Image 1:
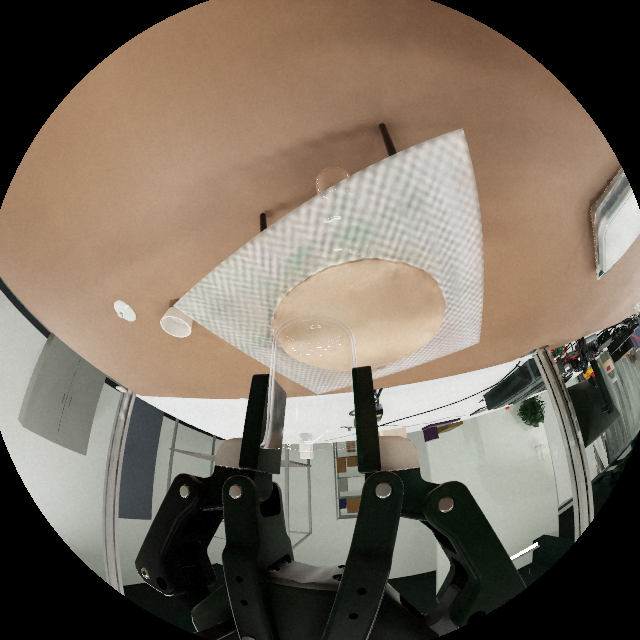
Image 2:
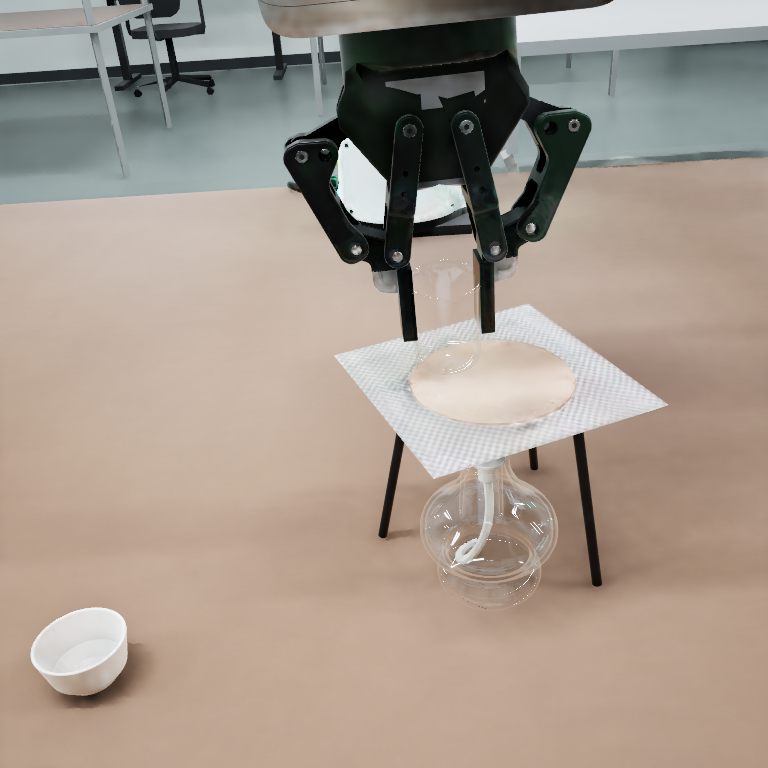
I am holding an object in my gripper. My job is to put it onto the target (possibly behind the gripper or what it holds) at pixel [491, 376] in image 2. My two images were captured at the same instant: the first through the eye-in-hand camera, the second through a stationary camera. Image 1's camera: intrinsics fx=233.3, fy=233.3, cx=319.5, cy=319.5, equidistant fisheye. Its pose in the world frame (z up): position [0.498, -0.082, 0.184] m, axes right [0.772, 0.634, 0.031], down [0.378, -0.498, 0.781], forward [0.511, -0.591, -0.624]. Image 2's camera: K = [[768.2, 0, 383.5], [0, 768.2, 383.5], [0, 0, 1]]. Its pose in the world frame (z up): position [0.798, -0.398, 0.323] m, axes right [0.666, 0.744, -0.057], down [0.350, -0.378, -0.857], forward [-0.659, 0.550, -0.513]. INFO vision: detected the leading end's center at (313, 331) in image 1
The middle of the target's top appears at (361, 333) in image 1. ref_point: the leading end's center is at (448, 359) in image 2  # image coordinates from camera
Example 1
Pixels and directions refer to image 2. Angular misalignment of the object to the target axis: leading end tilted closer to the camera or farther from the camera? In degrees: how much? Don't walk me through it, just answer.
6° farther
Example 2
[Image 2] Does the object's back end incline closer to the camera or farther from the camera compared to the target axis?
Closer
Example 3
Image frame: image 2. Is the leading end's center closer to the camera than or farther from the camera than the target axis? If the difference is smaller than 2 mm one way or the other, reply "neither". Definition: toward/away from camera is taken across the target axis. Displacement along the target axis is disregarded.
Farther
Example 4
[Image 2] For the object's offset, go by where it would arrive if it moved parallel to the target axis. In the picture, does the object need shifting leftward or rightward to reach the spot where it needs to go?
It needs shifting rightward.
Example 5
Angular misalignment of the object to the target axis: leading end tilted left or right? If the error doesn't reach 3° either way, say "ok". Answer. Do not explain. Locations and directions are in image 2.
ok
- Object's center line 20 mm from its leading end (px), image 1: (313, 375)
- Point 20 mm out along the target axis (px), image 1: (367, 370)
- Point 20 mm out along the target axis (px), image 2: (492, 341)
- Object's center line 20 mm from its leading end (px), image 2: (446, 328)
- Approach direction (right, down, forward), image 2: [0.06, 0.86, 0.51]
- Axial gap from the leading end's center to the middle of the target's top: 4.2 mm
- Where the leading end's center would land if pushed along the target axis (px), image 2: (448, 366)
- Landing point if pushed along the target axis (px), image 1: (313, 323)
